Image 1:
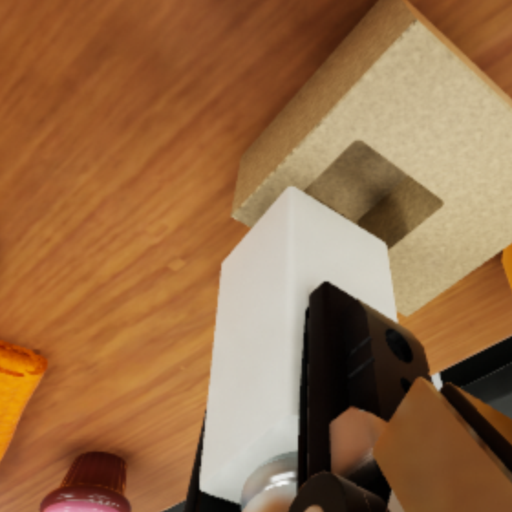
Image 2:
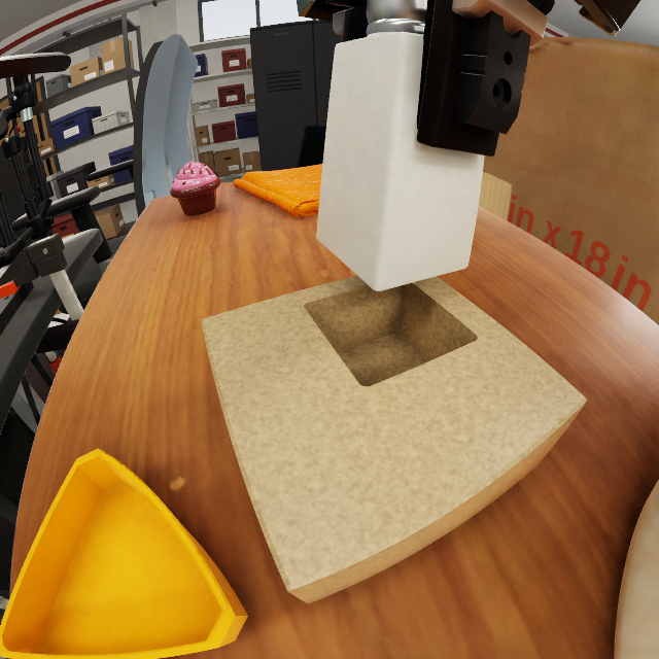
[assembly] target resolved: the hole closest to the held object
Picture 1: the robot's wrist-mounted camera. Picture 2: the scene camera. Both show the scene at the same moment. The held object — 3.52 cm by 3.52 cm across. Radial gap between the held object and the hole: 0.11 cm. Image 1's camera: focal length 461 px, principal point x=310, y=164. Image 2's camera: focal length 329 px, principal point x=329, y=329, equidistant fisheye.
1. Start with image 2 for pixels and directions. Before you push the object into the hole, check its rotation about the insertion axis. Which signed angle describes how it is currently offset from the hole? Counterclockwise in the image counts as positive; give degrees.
+2°
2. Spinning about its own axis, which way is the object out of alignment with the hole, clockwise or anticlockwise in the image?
It's out anticlockwise.
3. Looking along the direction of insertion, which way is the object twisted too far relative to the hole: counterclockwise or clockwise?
counterclockwise
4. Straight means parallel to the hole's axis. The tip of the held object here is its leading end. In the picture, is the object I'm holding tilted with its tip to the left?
Yes
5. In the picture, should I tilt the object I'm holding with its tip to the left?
No
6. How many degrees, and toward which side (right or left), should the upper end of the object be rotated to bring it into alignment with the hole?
4° to the left
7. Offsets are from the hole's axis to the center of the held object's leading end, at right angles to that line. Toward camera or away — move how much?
19 mm toward the camera.
